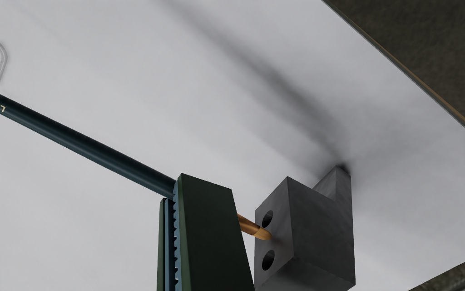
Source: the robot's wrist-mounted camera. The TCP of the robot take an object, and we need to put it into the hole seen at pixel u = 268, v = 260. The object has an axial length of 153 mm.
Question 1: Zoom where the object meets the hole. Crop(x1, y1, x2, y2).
crop(230, 180, 340, 290)
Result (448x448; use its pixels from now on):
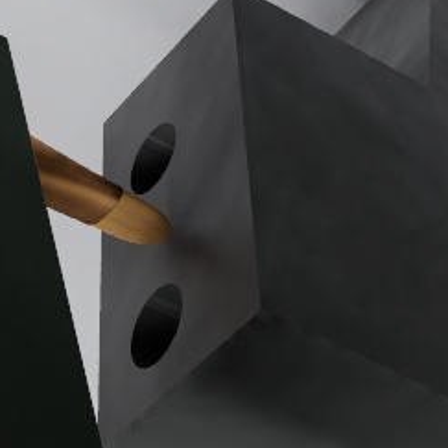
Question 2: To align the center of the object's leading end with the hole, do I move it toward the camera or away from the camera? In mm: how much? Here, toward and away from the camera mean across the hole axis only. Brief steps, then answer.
Leading end at [168, 238], hole at [156, 325]
Gap along the axis ≈ 0.3 mm
Pushed straight in, it lands at [171, 239]
Its miss has a component of 18.8 px away from the camera
Scale that way ≈ 4.27 px/mm
Offset = 18.8 / 4.27 = 4.4 mm
Answer: 4.4 mm toward
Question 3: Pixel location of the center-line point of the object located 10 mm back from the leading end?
[94, 201]
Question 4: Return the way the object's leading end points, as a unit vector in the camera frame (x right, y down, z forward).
[0.84, 0.47, 0.28]
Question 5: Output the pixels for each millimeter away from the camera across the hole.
4.4
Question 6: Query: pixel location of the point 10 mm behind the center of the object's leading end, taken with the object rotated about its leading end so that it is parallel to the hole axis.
[92, 202]
